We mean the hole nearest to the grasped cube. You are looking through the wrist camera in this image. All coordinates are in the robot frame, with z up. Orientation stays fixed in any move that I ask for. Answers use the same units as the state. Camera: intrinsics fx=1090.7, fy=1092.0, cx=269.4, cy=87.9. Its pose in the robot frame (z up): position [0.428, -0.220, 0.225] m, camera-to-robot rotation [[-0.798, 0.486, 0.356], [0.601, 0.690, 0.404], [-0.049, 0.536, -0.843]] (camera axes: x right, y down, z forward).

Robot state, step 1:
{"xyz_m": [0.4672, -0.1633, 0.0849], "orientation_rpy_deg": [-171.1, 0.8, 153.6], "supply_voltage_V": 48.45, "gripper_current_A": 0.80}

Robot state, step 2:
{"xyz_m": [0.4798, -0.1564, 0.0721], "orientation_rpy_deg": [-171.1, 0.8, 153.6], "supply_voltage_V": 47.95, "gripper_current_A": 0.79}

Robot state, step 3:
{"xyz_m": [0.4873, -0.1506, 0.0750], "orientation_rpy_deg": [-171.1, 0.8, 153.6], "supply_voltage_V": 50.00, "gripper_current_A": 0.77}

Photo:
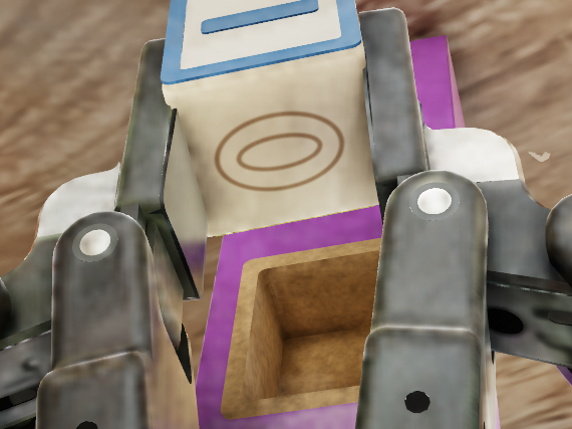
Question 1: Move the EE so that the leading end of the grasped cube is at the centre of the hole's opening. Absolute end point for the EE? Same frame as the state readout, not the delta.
[0.4944, -0.1276, 0.0860]

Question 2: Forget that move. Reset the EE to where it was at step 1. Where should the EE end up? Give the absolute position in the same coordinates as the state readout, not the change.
[0.4672, -0.1633, 0.0849]
